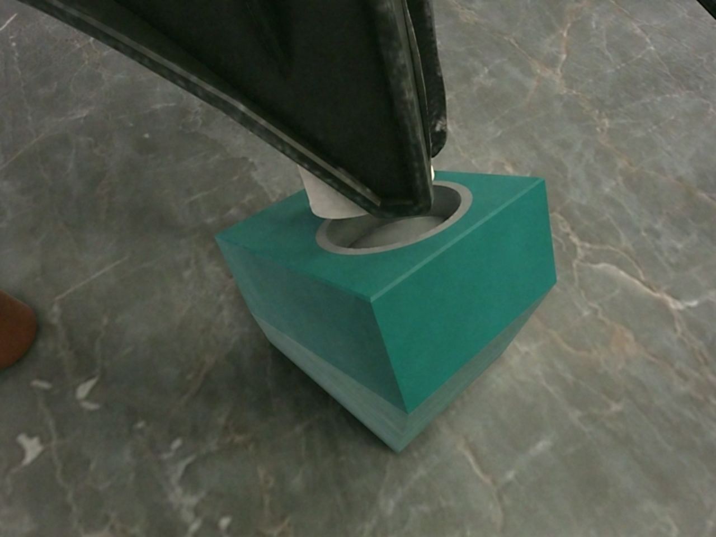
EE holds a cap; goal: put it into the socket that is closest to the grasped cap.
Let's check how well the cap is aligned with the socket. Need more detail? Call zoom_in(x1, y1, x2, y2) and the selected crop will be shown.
zoom_in(280, 80, 550, 350)
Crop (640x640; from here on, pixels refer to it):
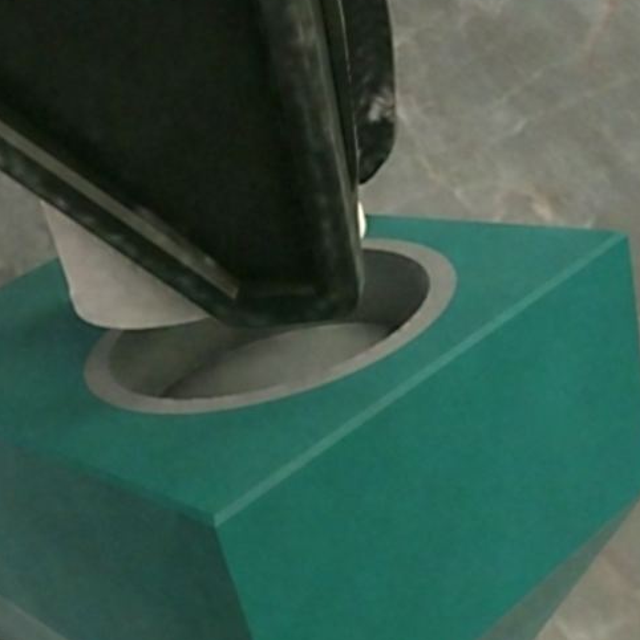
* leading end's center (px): (217, 262)
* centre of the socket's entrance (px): (264, 316)
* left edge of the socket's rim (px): (107, 363)
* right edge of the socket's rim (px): (425, 268)
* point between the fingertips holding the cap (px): (224, 253)
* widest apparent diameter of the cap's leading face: 300 px
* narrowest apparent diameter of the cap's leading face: 92 px
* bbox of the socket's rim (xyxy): [107, 248, 429, 399]
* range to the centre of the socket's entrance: 11.7 cm
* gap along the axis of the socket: 5.7 mm
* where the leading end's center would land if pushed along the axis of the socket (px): (232, 312)
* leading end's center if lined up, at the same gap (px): (249, 265)
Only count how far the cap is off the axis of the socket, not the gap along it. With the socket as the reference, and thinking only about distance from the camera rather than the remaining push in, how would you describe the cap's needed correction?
Closer to the camera
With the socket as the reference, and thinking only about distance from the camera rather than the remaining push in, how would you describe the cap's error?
Further from the camera than the target
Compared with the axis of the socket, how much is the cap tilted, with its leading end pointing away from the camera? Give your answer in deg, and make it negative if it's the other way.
-1
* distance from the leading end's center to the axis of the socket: 4.7 mm
